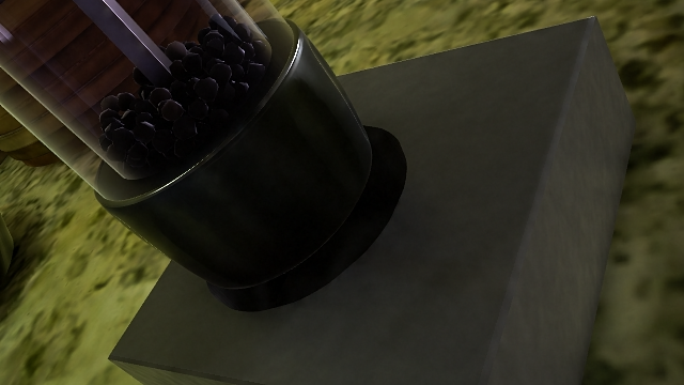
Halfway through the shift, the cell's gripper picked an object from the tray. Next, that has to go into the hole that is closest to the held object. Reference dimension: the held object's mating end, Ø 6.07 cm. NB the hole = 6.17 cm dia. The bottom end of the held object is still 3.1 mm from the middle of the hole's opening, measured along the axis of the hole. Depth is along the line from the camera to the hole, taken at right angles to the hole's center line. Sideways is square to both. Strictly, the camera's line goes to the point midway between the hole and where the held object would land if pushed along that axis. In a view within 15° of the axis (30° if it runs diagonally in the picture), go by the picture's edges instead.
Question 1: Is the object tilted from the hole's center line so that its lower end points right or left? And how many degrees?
2° right
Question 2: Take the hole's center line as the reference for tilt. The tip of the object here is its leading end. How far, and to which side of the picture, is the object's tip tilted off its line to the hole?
2° to the right
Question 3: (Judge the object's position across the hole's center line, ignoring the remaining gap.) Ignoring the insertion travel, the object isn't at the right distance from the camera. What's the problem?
It's too far from the camera.
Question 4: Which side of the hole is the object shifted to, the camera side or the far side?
The far side, 1.8 mm.
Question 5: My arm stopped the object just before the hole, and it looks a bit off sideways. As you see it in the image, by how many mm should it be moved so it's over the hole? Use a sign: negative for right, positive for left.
-1.9 mm
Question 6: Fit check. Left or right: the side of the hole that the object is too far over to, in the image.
Left
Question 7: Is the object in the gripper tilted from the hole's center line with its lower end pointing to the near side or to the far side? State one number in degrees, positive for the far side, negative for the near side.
-1
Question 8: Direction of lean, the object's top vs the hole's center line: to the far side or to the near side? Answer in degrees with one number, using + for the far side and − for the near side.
+1
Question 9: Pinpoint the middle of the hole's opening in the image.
(300, 209)
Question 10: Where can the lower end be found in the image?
(285, 204)
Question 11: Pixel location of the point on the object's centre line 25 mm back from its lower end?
(223, 137)
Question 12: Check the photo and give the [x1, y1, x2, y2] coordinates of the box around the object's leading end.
[204, 128, 375, 292]
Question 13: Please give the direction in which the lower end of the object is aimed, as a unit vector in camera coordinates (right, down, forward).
[0.55, 0.64, 0.53]
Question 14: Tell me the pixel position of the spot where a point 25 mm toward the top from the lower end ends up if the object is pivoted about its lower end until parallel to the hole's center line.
(225, 136)
